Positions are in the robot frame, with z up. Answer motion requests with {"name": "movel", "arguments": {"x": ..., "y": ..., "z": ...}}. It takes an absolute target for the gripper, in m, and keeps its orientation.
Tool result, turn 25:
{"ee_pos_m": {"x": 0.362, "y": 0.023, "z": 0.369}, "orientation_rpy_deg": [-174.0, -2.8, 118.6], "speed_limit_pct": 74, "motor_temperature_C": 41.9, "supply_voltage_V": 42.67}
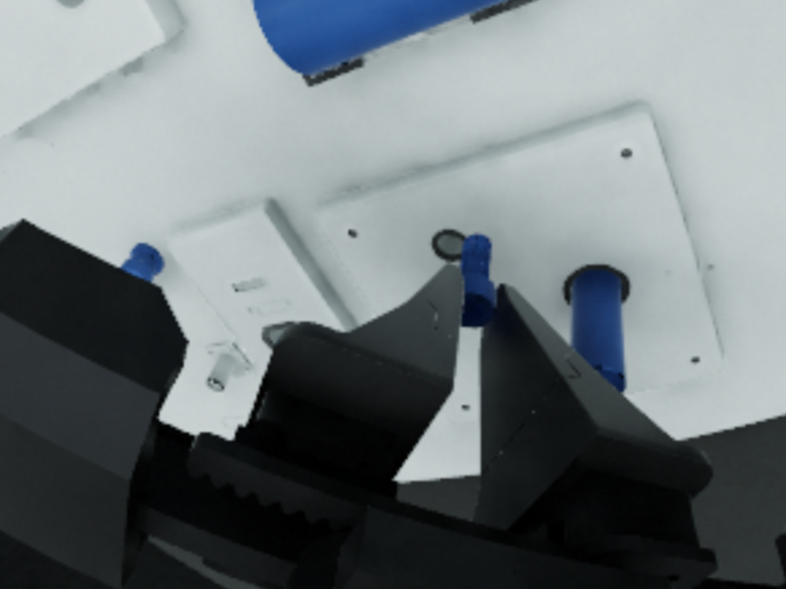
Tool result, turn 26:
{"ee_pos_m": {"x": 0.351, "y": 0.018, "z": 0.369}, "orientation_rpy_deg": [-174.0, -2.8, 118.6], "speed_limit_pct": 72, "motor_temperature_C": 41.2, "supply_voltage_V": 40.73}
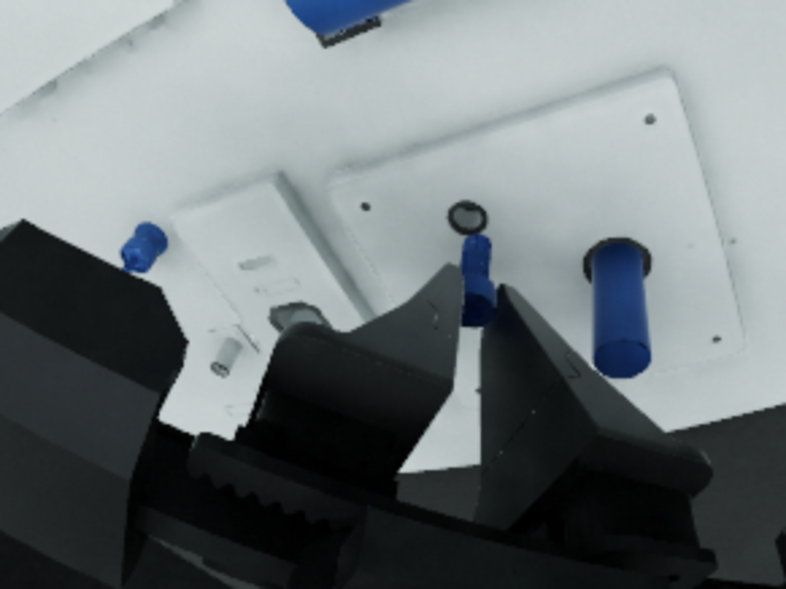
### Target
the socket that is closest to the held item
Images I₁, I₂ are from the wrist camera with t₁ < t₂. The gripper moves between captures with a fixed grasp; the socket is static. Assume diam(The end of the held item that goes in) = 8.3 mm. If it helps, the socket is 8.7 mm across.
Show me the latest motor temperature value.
41.2 C
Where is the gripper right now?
{"x": 0.351, "y": 0.018, "z": 0.369}
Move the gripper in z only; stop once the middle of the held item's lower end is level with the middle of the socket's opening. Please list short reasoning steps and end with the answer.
Now at {"x": 0.351, "y": 0.018, "z": 0.369}
Move by {"x": 0.000, "y": 0.000, "z": -0.011}
x: 0.351 + 0.000 = 0.351
y: 0.018 + 0.000 = 0.018
z: 0.369 - 0.011 = 0.358
Answer: {"name": "movel", "arguments": {"x": 0.351, "y": 0.018, "z": 0.358}}
